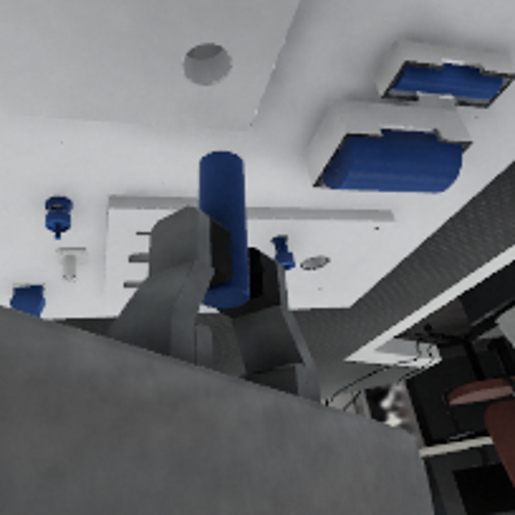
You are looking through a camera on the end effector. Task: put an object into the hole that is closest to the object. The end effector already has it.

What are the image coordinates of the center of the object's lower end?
(221, 164)
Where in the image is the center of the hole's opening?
(207, 66)
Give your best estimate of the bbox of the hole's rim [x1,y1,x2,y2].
[182, 44, 231, 85]
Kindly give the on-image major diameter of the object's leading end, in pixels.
45 px
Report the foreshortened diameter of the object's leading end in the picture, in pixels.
29 px
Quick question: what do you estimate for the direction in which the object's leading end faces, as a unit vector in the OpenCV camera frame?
[-0.02, -0.87, 0.50]
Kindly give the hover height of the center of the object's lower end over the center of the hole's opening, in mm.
34.9 mm
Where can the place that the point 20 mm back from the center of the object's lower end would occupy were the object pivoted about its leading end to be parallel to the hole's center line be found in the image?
(229, 213)
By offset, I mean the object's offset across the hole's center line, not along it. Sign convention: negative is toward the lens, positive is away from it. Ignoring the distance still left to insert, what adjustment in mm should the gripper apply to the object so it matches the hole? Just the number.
-11.7
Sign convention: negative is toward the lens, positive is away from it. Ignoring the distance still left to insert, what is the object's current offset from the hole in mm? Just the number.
11.7
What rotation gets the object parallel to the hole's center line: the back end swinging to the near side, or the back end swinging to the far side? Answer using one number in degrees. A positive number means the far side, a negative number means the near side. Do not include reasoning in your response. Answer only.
+1
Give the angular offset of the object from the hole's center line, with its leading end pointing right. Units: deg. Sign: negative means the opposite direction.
+7
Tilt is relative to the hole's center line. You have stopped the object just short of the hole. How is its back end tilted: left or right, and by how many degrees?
Left, 7°
